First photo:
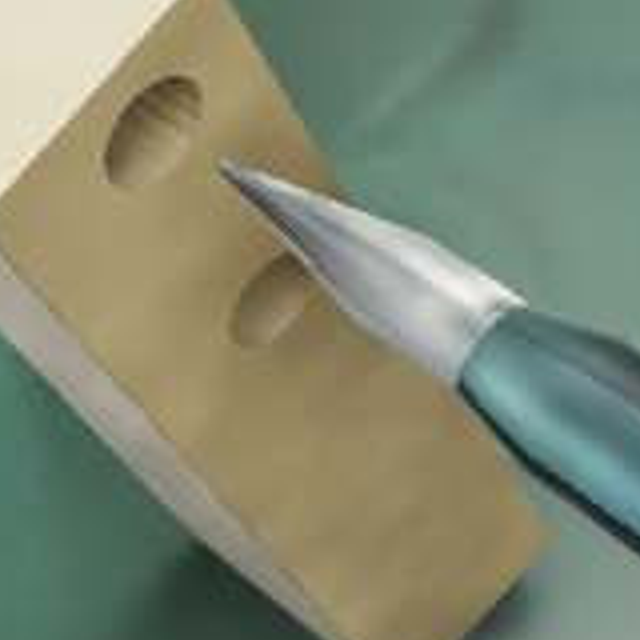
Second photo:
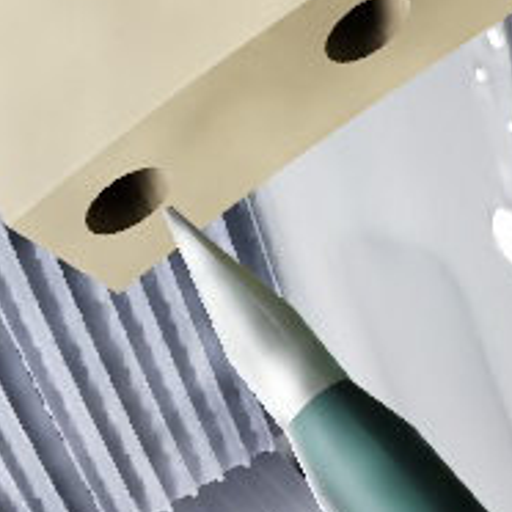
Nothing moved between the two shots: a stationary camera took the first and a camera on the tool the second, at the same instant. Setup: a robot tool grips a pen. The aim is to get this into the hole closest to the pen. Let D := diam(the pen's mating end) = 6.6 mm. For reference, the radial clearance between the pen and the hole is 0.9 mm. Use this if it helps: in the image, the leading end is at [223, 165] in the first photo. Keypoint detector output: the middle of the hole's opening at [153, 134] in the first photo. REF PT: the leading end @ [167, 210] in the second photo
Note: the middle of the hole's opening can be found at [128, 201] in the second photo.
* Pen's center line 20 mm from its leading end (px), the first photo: [463, 329]
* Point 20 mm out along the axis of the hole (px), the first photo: [381, 280]
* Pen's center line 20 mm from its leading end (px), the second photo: [302, 384]
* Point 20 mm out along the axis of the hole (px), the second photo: [238, 383]
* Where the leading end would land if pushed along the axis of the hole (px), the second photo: [147, 176]
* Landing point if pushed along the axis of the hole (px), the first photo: [182, 139]
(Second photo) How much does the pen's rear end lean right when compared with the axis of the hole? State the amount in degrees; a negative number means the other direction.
5
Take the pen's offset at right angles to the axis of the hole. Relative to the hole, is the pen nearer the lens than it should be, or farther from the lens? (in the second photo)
Nearer
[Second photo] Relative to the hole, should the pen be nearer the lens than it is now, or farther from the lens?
Farther
